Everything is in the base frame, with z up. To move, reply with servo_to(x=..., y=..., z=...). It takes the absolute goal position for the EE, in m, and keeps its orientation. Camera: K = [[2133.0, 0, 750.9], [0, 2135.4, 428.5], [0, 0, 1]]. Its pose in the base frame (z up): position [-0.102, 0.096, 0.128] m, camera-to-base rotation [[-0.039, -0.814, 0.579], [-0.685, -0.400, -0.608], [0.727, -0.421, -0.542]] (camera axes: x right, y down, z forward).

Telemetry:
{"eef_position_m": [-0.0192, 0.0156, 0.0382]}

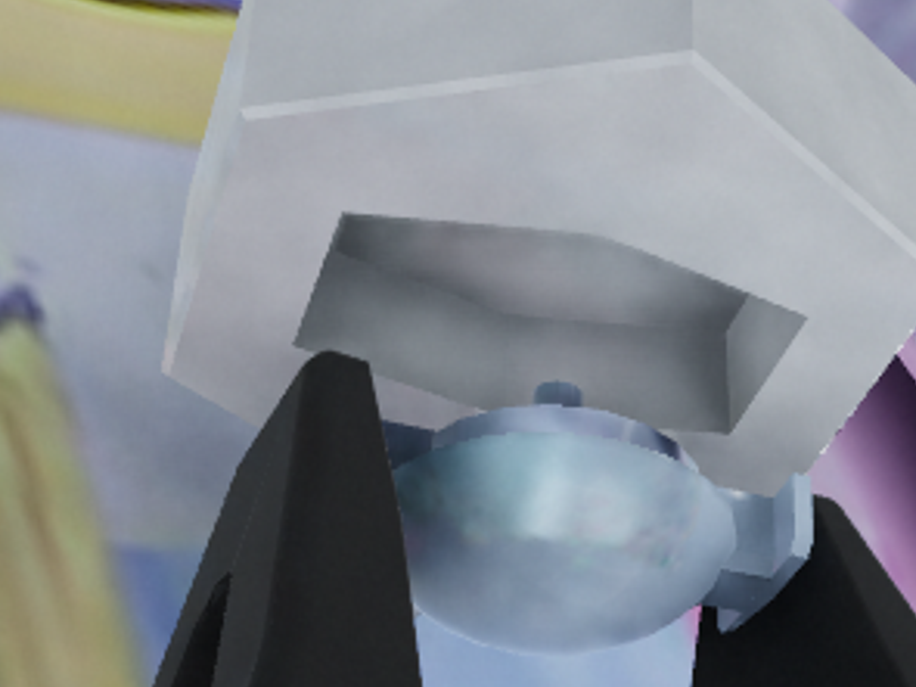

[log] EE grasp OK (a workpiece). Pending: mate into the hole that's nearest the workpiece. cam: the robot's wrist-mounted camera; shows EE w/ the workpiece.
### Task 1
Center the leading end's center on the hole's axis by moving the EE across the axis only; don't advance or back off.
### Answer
servo_to(x=-0.0192, y=0.0150, z=0.0366)

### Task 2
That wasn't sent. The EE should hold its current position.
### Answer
servo_to(x=-0.0192, y=0.0156, z=0.0382)
